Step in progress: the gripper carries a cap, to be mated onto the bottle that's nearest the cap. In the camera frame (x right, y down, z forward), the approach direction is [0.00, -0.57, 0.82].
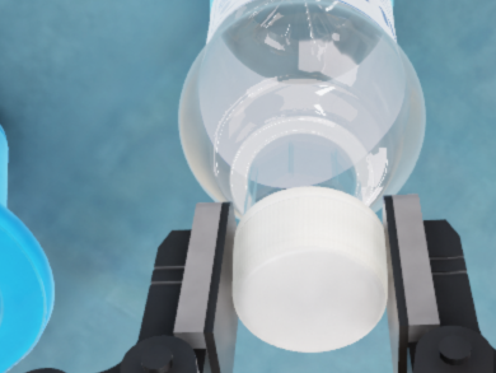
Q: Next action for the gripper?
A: Tilt the cap's rear end 7.4 degrees toward the viewer, pivoting on its leading end. Move the cap 0.0015 m to the left and 0.0026 m toward the viewer. Then push it straight on.
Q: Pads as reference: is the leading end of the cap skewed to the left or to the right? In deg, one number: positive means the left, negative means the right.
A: -0.1
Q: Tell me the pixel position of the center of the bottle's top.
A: (302, 226)
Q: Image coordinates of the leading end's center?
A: (310, 245)
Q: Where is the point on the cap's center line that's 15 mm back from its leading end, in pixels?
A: (309, 297)
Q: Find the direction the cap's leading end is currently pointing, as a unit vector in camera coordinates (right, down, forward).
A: [0.02, -0.68, 0.74]
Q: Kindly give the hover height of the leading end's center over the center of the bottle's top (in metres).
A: 0.0032 m
